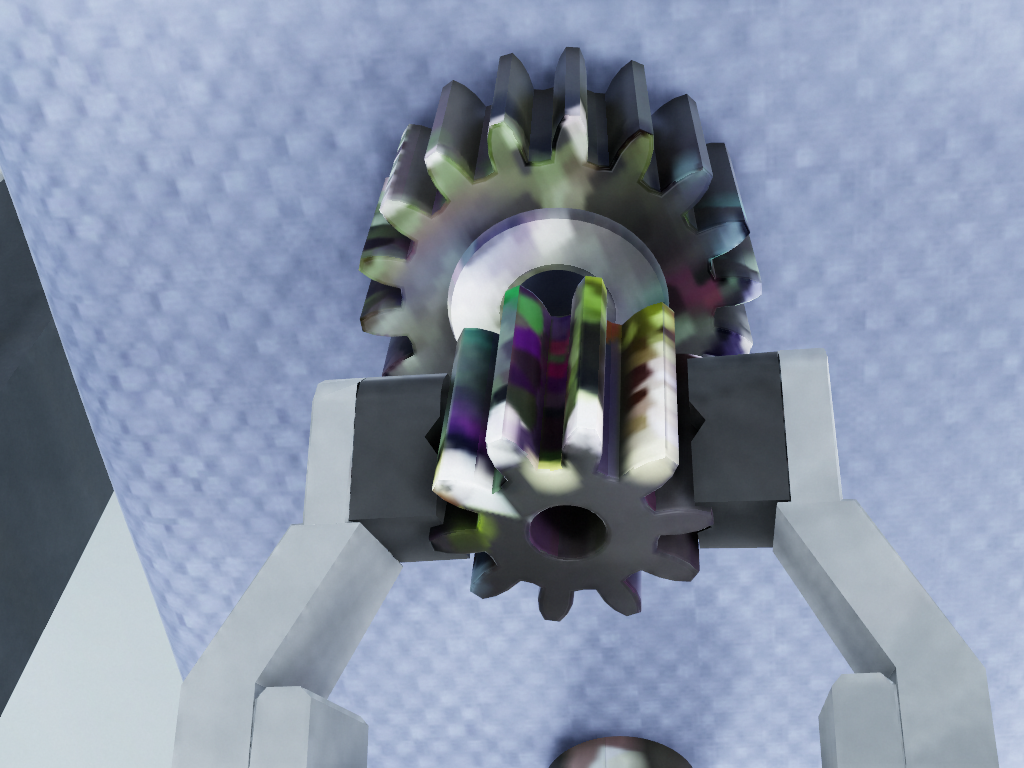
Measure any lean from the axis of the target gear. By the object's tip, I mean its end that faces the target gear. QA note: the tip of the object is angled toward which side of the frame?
Right
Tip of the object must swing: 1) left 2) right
1
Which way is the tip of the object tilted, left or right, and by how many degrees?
Right, 2 degrees
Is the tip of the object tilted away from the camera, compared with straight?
No
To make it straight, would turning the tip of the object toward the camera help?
No
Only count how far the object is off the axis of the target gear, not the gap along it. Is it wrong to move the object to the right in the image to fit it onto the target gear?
Yes
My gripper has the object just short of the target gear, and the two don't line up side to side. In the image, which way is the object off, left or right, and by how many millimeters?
Right, 2 mm
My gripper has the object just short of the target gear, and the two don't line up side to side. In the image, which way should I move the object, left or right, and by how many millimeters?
Left, 2 mm
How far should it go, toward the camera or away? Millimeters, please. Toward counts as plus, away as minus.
+3 mm
